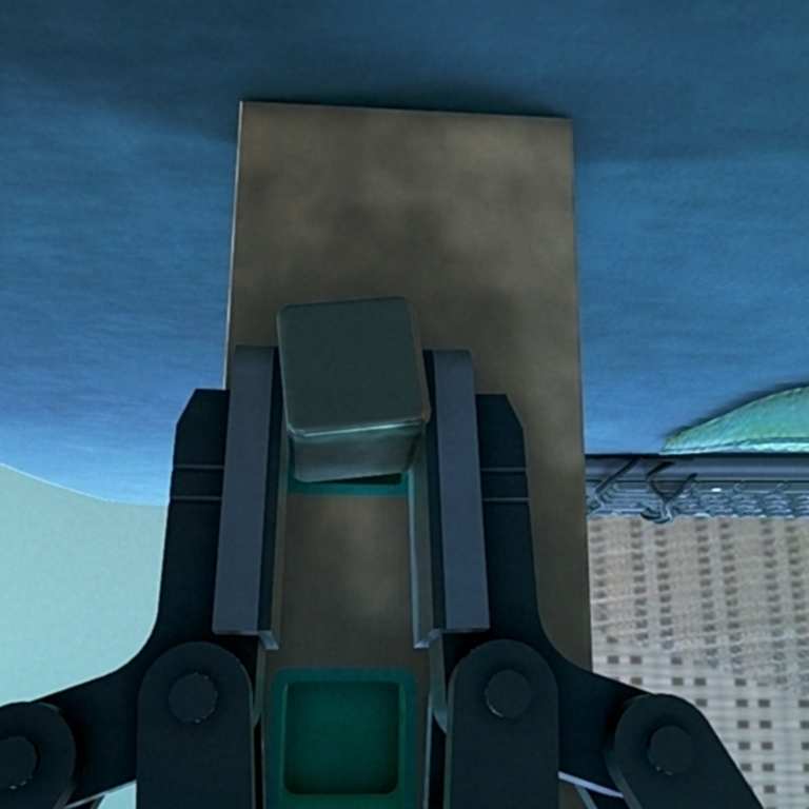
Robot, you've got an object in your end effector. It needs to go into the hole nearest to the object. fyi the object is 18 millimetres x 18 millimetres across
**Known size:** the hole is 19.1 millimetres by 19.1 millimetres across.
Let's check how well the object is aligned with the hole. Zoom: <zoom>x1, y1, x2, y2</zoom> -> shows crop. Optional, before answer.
<zoom>220, 250, 470, 500</zoom>
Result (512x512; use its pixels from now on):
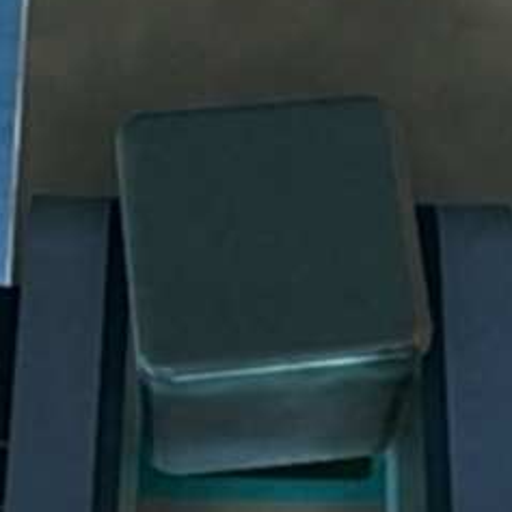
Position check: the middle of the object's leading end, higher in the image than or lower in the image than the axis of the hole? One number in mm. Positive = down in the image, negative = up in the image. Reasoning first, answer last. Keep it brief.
Leading end at (261, 350), hole at (268, 362)
Gap along the axis ≈ 14.7 mm
Pushed straight in, it lands at (259, 388)
Its miss has a component of 26.3 px down in the image
Scale that way ≈ 12.01 px/mm
Offset = 26.3 / 12.01 = 2.2 mm
Final answer: 2.2
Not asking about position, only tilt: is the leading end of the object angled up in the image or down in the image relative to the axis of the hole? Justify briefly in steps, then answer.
Leading end at (261, 350)
20 mm back along its center line: (271, 246)
If it were straight, that would be at (266, 283)
The difference has a component of 38.0 px up in the image
At about 15.37 px/mm, that's 38.0 / 15.37 = 2.5 mm
Its back end leans asin(2.5 / 20) = 7° that way, so its leading end points down in the image
Final answer: Down
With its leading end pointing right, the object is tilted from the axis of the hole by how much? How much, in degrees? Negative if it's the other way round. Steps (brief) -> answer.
Leading end at (261, 350)
20 mm back along its center line: (271, 246)
If it were straight, that would be at (266, 283)
The difference has a component of 4.5 px right
At about 16.0 px/mm, that's 4.5 / 16.0 = 0.3 mm
Its back end leans asin(0.3 / 20) = 1° that way, so its leading end points left
Final answer: -1
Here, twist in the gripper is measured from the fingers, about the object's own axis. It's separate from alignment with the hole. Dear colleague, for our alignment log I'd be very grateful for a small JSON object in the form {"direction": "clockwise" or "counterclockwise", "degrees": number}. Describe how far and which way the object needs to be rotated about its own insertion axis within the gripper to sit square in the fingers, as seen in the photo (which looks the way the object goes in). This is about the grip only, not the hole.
{"direction": "clockwise", "degrees": 7}
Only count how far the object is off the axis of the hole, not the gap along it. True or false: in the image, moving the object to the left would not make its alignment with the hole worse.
False
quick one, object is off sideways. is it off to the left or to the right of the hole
to the left
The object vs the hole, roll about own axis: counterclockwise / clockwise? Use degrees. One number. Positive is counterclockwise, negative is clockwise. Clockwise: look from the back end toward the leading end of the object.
8
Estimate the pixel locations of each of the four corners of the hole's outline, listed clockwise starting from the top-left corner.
(154, 246), (386, 253), (384, 481), (145, 476)
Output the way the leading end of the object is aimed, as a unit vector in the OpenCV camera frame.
[-0.09, 0.35, 0.93]
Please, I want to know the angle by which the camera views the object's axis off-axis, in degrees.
19
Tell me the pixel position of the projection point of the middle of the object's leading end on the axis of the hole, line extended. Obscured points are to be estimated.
(271, 322)
